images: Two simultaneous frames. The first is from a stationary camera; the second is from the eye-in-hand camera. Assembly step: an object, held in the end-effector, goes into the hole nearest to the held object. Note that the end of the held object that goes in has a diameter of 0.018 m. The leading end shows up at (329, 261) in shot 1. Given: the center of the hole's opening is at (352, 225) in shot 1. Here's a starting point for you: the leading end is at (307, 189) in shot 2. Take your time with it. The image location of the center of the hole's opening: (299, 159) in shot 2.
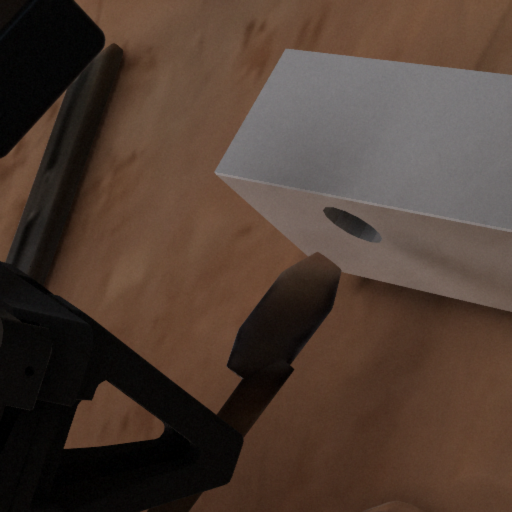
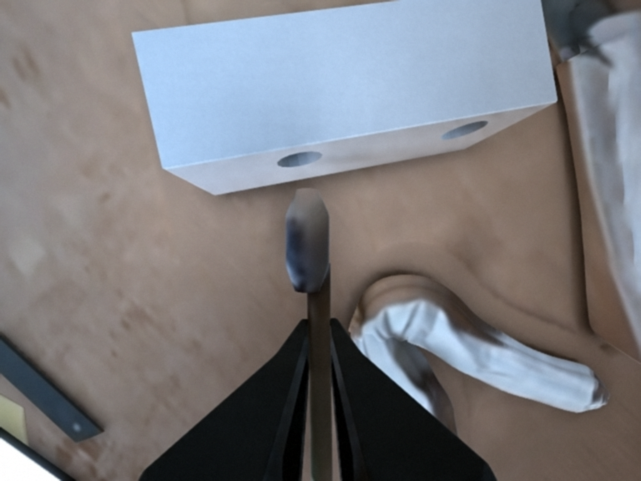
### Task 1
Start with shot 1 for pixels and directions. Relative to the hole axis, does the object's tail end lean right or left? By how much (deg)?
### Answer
left, 7.4 degrees
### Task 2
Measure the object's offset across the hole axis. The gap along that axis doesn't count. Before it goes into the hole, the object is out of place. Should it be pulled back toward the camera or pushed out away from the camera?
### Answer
Pushed out
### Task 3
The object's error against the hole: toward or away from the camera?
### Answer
Toward
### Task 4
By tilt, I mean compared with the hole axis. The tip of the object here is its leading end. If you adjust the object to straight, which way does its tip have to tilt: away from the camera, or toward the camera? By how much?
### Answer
Away from the camera, 8.3 degrees
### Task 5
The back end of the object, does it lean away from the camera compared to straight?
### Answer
Yes
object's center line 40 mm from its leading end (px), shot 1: (244, 375)
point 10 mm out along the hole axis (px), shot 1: (336, 254)
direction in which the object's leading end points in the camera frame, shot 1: [0.59, -0.80, 0.09]
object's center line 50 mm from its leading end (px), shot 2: (308, 311)
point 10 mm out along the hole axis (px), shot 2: (304, 183)
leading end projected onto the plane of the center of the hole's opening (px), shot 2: (300, 158)
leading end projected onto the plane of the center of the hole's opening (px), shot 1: (350, 222)
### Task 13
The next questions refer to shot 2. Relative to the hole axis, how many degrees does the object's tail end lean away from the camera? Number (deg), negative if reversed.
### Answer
-1.0
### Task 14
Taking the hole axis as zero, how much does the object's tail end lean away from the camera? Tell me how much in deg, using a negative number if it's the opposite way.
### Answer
-1.0
